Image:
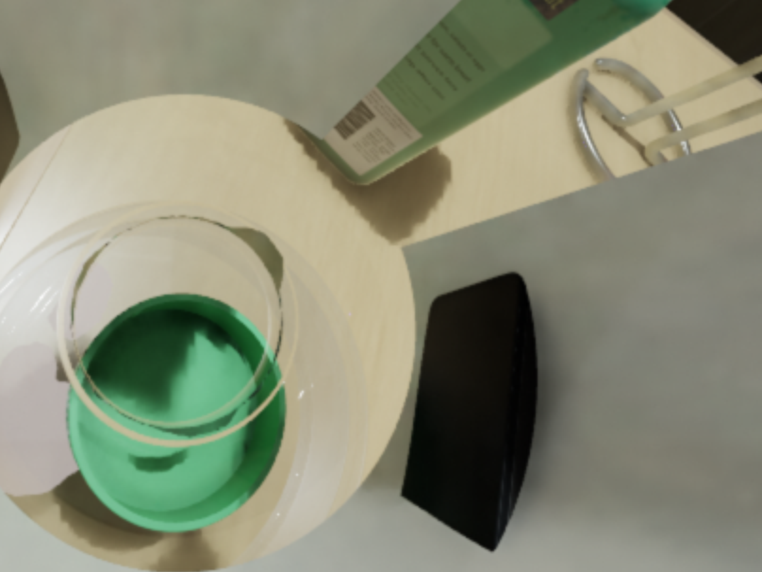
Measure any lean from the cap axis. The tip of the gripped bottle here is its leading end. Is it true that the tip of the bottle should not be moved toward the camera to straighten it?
No
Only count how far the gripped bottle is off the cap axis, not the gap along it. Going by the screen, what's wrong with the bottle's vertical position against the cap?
It's high
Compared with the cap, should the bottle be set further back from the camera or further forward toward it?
Further back
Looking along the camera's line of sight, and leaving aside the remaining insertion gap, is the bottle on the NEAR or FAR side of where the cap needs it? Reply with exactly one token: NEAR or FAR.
NEAR
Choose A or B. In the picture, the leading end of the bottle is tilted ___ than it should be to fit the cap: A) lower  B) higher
B
